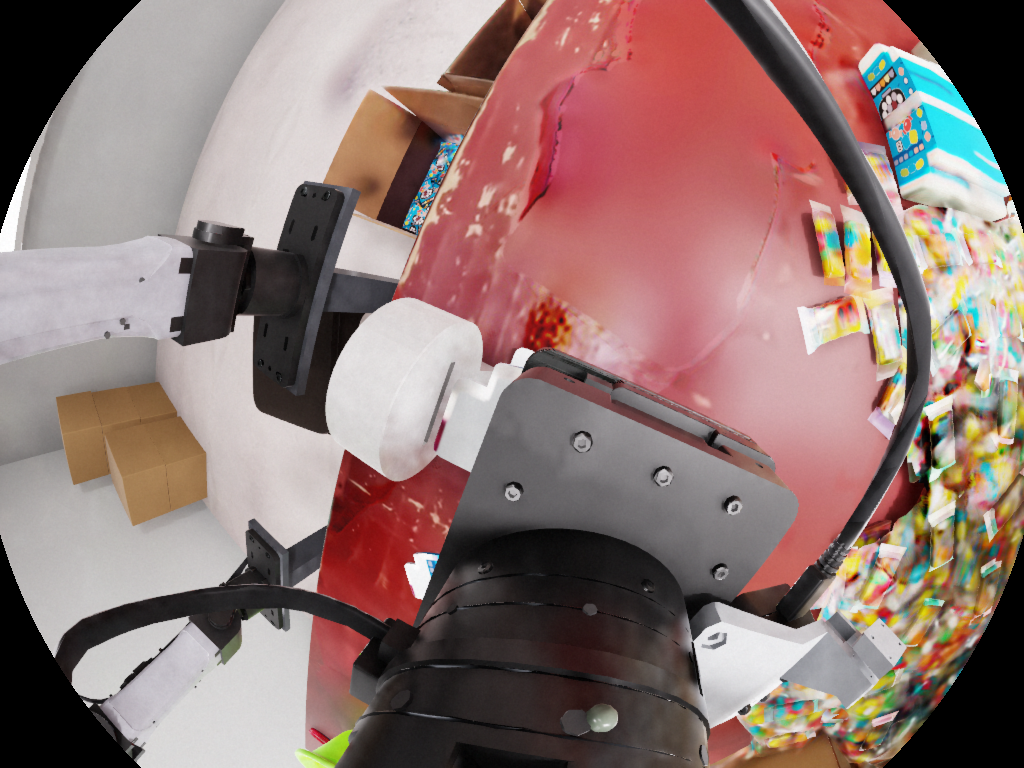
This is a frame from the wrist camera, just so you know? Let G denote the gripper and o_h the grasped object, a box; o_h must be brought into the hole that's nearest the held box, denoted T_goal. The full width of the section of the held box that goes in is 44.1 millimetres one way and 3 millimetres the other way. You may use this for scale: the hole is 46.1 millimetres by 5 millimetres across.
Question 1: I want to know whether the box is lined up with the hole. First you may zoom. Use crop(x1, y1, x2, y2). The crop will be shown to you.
crop(380, 340, 530, 490)
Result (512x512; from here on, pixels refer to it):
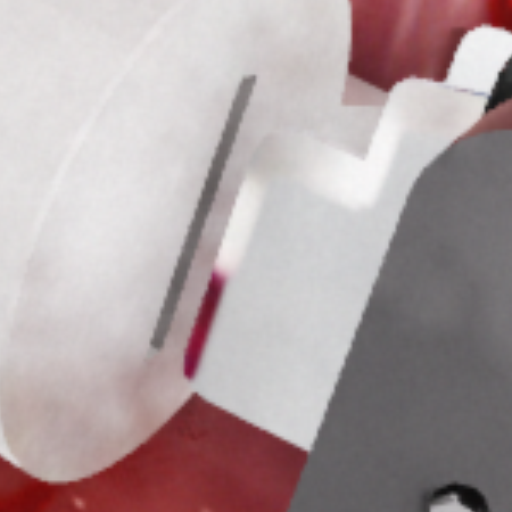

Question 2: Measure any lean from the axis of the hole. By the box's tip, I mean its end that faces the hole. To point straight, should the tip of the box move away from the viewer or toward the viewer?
away

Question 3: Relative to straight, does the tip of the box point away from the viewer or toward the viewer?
toward

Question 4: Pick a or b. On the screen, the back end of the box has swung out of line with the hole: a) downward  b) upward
b

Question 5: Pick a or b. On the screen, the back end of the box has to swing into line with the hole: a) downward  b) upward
a

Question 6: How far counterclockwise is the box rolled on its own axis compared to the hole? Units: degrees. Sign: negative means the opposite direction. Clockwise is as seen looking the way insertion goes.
1.8

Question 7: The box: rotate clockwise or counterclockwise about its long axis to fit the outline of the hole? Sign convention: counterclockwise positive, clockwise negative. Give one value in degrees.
-1.8
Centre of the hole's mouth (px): (198, 221)
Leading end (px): (220, 254)
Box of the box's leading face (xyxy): [177, 126, 267, 374]
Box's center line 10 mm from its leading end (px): (281, 284)
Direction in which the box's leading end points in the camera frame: [-0.91, -0.40, 0.13]
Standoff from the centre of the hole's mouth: 5.3 mm
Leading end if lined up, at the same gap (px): (228, 238)
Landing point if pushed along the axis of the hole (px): (189, 238)
